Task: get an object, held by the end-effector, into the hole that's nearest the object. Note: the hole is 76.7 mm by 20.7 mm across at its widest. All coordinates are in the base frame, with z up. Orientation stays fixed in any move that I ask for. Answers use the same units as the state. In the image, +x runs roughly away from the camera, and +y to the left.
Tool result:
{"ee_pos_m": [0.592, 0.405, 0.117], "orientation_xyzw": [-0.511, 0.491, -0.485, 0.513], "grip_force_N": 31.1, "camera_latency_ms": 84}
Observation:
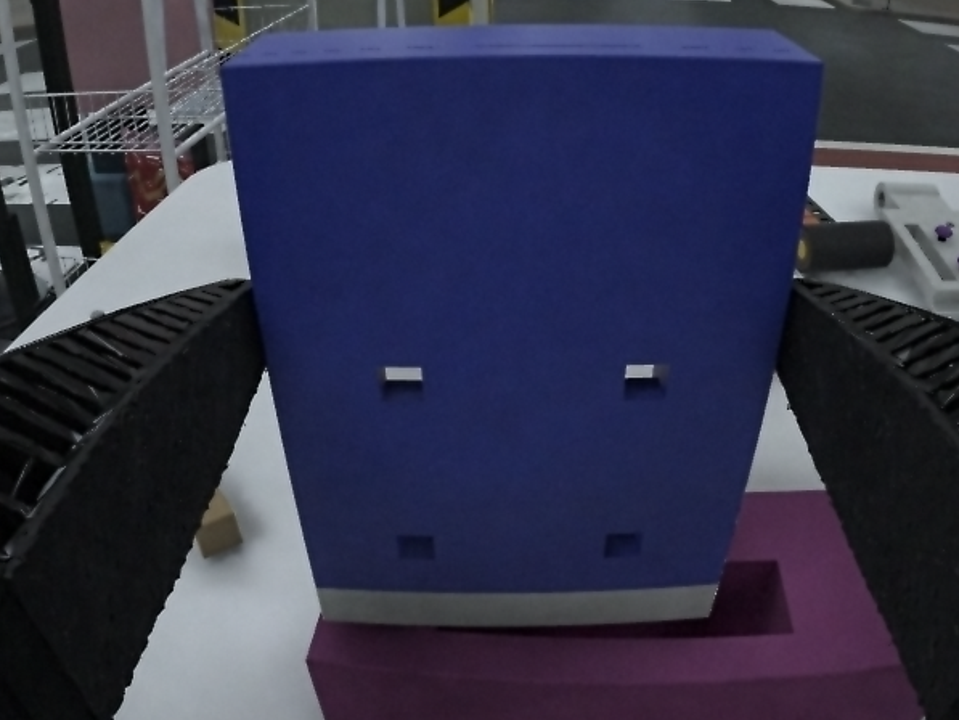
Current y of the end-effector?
0.405 m
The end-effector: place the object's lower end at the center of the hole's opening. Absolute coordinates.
[0.593, 0.386, 0.113]
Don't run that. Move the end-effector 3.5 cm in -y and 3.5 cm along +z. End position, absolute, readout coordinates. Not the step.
[0.592, 0.370, 0.152]
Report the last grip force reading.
31.1 N
